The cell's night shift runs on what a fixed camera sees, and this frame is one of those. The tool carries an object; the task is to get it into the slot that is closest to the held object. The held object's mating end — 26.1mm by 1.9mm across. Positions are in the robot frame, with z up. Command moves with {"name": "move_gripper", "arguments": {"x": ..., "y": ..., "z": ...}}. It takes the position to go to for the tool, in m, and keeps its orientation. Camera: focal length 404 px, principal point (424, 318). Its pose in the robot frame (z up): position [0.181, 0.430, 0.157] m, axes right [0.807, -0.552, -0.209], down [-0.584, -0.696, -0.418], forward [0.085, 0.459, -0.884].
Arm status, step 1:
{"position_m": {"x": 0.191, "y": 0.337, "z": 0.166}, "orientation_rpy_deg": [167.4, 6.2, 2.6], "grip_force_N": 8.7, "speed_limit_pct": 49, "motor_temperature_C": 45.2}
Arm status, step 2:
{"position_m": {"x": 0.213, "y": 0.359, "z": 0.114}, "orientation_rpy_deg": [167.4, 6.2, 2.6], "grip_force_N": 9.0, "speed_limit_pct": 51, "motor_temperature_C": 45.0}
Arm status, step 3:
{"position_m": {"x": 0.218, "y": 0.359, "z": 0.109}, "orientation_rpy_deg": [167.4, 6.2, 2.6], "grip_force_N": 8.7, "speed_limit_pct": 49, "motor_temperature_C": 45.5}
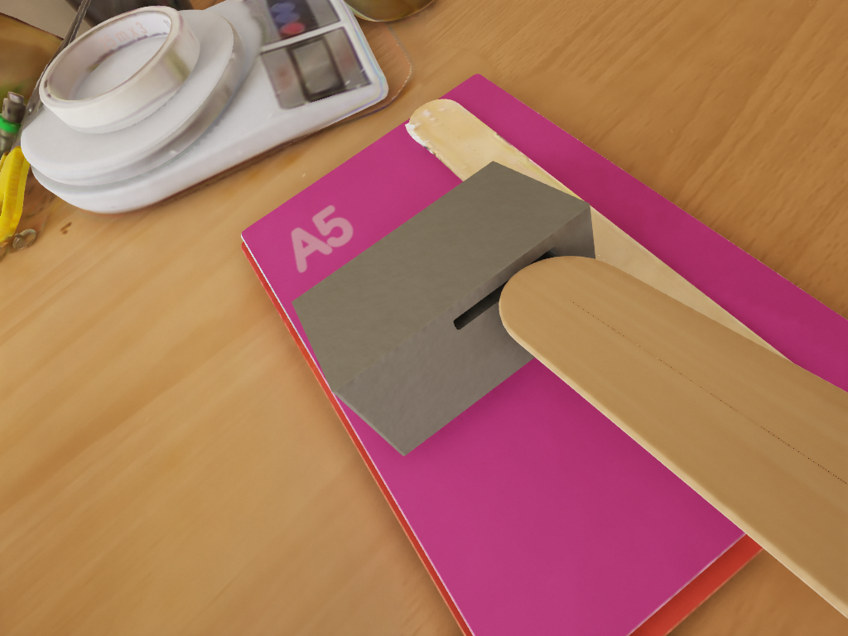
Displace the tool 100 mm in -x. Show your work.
Now at {"x": 0.218, "y": 0.359, "z": 0.109}
Move by {"x": -0.100, "y": 0.000, "z": 0.000}
x: 0.218 - 0.100 = 0.118
y: 0.359 + 0.000 = 0.359
z: 0.109 + 0.000 = 0.109
=> {"name": "move_gripper", "arguments": {"x": 0.118, "y": 0.359, "z": 0.109}}

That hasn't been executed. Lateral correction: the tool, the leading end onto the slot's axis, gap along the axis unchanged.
{"name": "move_gripper", "arguments": {"x": 0.214, "y": 0.358, "z": 0.106}}
